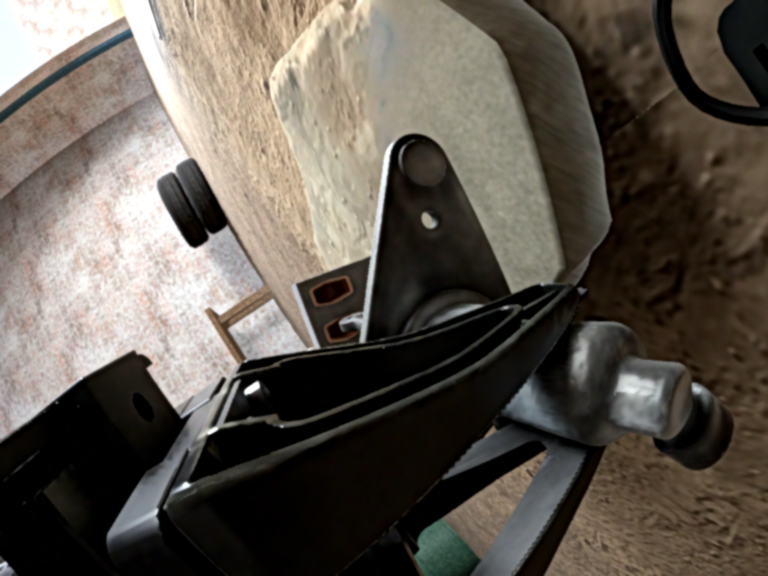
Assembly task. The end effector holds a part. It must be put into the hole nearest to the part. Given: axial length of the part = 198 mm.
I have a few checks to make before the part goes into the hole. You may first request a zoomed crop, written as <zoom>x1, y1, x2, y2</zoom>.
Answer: <zoom>310, 280, 410, 380</zoom>
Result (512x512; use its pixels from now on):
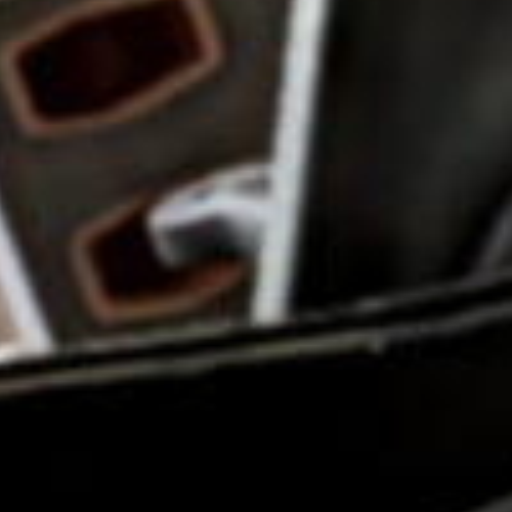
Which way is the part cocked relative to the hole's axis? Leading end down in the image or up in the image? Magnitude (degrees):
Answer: up, 1°
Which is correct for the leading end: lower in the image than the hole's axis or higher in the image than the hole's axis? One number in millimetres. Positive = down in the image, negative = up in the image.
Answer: -5.4
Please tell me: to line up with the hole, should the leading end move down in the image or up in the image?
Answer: down
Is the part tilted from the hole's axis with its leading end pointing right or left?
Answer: left
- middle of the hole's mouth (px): (181, 244)
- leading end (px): (208, 207)
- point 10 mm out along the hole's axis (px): (200, 248)
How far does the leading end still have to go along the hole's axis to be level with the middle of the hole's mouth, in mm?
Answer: Can't tell exactly from nearly end-on: probably 4 to 30 mm. A side view would settle it.
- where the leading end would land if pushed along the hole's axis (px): (166, 202)
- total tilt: 4°
